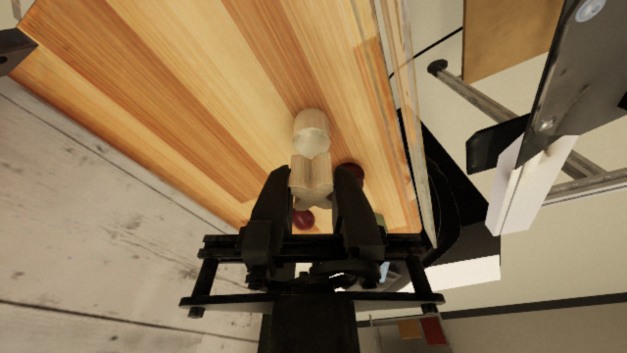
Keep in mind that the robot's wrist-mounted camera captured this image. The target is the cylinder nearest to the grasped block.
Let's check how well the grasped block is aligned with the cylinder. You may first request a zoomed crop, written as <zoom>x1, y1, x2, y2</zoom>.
<zoom>240, 110, 370, 240</zoom>
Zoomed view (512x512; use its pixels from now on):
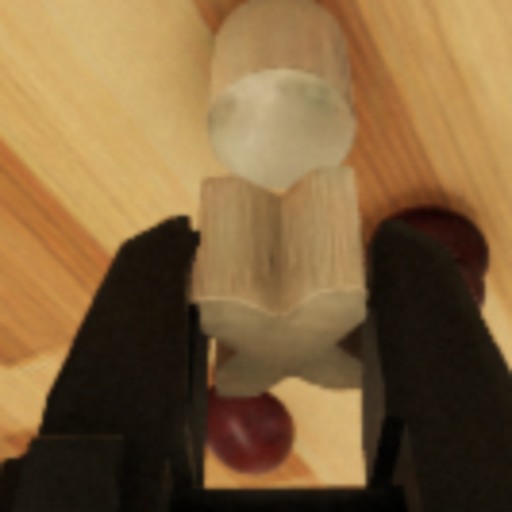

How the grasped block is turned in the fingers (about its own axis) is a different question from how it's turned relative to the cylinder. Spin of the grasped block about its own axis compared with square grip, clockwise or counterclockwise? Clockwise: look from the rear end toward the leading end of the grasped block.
Counterclockwise

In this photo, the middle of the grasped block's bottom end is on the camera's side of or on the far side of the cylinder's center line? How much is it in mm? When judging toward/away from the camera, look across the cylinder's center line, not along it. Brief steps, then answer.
Leading end at (284,226), cylinder at (281,133)
Gap along the axis ≈ 28.9 mm
Pushed straight on, it lands at (283,126)
Its miss has a component of 6.9 px towards the camera
Scale that way ≈ 4.34 px/mm
Offset = 6.9 / 4.34 = 1.6 mm
So: Camera's side, 1.6 mm

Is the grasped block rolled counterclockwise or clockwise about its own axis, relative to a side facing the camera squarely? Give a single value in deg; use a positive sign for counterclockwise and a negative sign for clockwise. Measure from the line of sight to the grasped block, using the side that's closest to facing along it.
6

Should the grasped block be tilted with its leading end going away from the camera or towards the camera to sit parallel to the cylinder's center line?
Away

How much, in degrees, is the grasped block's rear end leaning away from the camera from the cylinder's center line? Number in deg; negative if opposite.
4

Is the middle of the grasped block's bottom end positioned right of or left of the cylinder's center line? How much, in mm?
Right, 0.3 mm

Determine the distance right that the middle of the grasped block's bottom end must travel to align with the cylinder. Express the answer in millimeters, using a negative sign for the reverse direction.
-0.3
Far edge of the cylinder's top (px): (282,191)
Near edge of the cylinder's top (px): (280,65)
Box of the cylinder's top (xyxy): [206, 66, 356, 191]
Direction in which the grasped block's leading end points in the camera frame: [-0.01, -0.75, 0.66]
